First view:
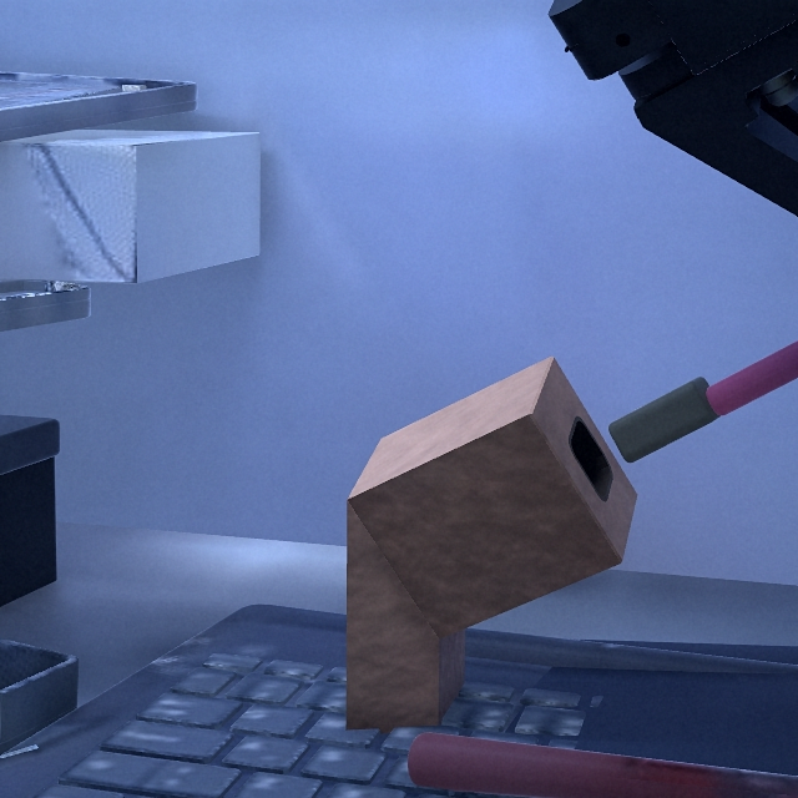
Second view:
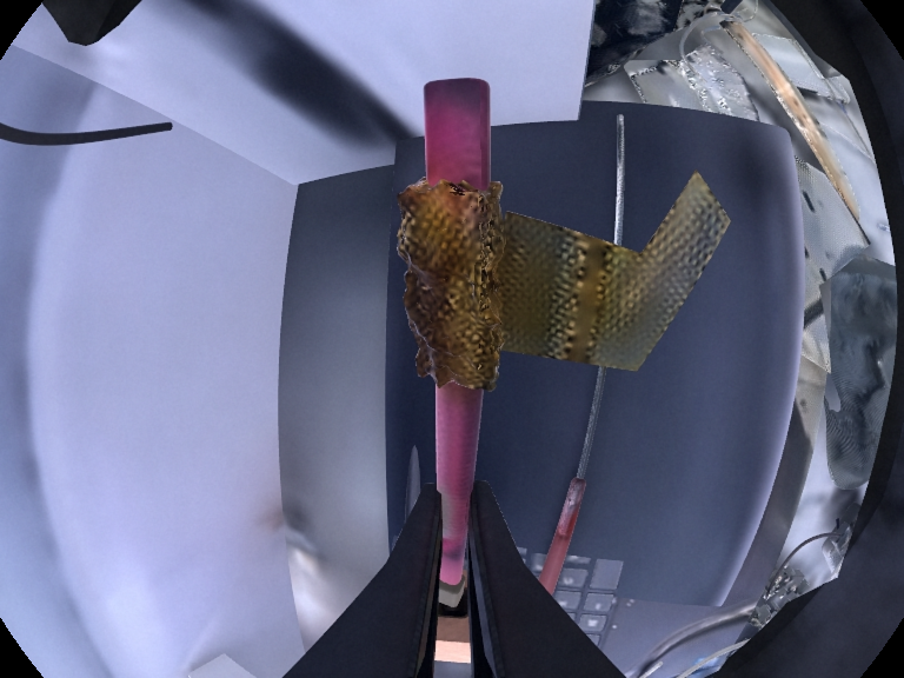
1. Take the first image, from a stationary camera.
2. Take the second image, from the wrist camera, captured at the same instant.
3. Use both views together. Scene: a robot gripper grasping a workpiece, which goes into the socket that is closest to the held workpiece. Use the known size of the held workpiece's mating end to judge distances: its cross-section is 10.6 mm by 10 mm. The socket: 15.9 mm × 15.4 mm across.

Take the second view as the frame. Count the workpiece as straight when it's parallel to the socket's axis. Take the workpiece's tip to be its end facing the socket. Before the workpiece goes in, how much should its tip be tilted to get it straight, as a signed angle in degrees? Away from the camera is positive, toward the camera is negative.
-5°
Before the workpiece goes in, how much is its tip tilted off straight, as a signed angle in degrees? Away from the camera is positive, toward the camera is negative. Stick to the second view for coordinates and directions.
+5°
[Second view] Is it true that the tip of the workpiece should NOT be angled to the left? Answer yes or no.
yes
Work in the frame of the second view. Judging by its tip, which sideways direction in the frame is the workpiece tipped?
Left
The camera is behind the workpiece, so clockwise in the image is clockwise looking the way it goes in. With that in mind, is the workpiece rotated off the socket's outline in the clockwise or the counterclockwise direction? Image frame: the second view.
It's rotated off in the clockwise direction.
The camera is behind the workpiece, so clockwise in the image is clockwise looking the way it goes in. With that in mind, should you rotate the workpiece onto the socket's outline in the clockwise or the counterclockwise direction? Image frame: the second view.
Rotate it in the counterclockwise direction.
